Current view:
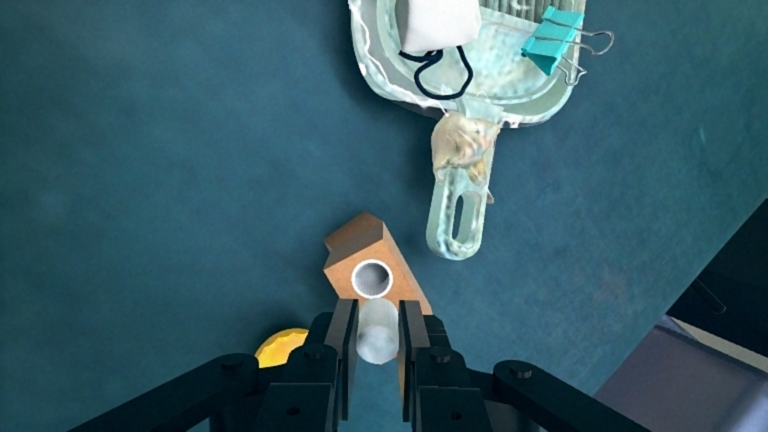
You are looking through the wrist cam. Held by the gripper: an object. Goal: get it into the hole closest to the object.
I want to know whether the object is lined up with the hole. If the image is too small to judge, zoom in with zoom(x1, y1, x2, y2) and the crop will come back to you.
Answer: zoom(330, 230, 460, 360)
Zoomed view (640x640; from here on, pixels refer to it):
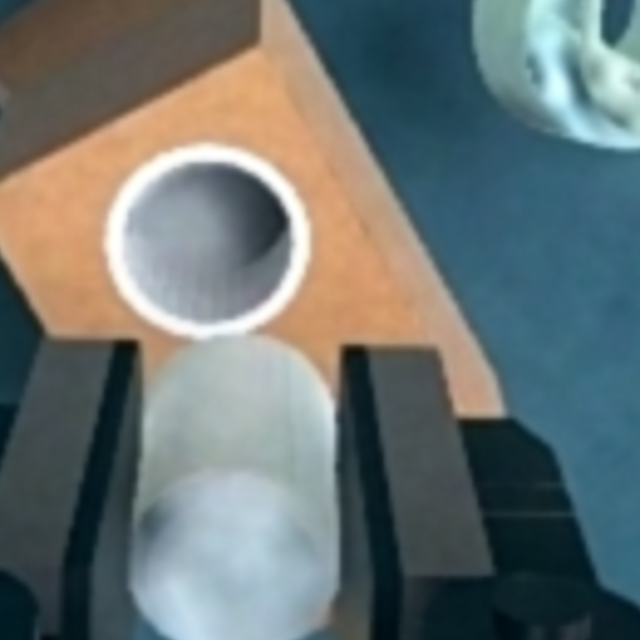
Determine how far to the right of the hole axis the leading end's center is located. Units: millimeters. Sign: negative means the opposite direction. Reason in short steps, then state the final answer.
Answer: Leading end at (238, 412), hole at (207, 242)
Gap along the axis ≈ 33.1 mm
Pushed straight in, it lands at (243, 261)
Its miss has a component of 36.8 px right
Scale that way ≈ 10.94 px/mm
Offset = 36.8 / 10.94 = 3.4 mm
Answer: 3.4
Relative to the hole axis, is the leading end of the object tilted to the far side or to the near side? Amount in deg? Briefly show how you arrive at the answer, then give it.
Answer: If it were straight, the object would be seen about 24° from end-on
It's seen about 30° from end-on
Its rear end leans 30 - 24 = 6° to the far side, so its leading end points to the near side
Answer: 6° to the near side
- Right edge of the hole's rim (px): (293, 247)
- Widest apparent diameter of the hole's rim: 171 px
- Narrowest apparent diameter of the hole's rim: 162 px
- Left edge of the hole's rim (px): (121, 237)
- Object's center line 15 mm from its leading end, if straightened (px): (234, 501)
